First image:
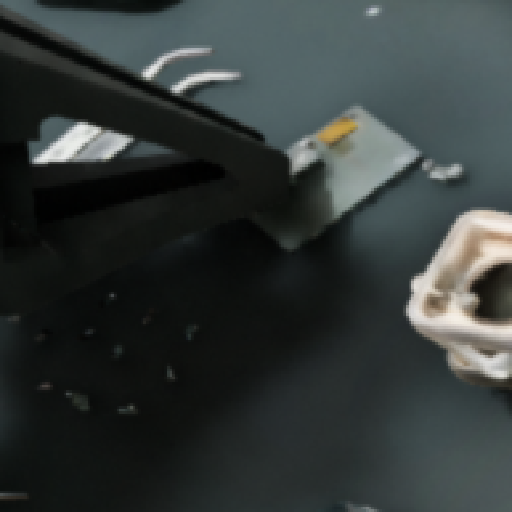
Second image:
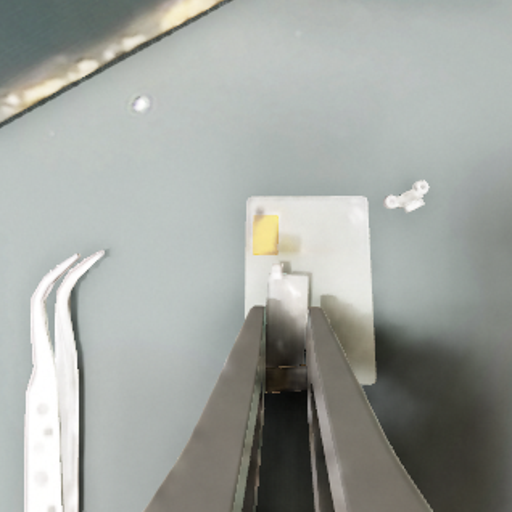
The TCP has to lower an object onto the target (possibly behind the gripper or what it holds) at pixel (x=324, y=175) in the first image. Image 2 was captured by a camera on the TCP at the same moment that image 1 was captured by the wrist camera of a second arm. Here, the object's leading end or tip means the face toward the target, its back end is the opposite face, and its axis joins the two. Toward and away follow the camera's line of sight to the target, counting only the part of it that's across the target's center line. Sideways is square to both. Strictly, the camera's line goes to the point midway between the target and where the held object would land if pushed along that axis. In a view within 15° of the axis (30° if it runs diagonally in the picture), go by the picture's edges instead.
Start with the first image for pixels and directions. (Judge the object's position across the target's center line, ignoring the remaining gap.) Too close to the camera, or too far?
Too far.

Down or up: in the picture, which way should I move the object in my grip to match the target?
up

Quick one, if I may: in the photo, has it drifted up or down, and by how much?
Down, 11.3 mm

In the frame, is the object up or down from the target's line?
It's down from the line in the frame.
